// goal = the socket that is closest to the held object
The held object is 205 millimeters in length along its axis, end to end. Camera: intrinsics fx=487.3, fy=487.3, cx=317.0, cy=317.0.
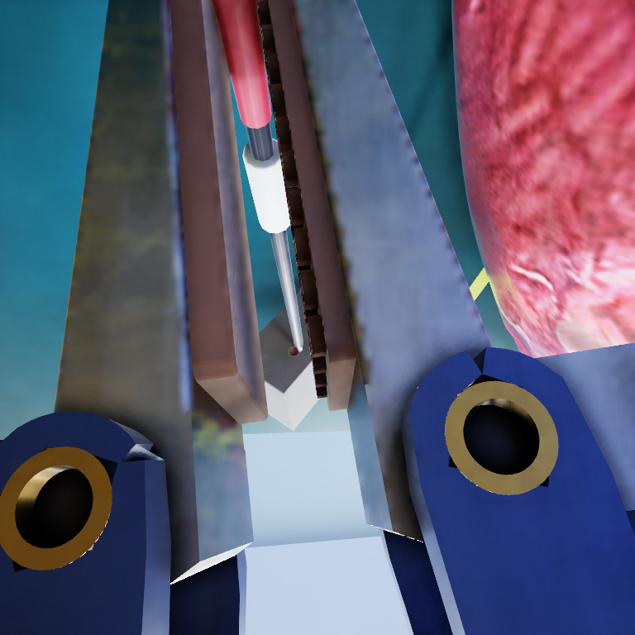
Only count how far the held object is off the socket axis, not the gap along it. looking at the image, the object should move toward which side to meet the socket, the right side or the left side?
the left side
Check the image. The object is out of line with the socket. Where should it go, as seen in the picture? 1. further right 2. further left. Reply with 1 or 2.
2
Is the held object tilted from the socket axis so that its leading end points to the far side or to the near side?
far side
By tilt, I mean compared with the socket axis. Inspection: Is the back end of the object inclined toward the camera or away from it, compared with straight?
The back end is inclined 20° toward the camera.
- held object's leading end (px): (300, 349)
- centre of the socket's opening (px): (293, 351)
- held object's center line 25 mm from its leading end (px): (297, 334)
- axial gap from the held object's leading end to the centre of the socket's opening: 1.1 mm
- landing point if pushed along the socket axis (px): (300, 350)
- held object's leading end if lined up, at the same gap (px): (293, 350)
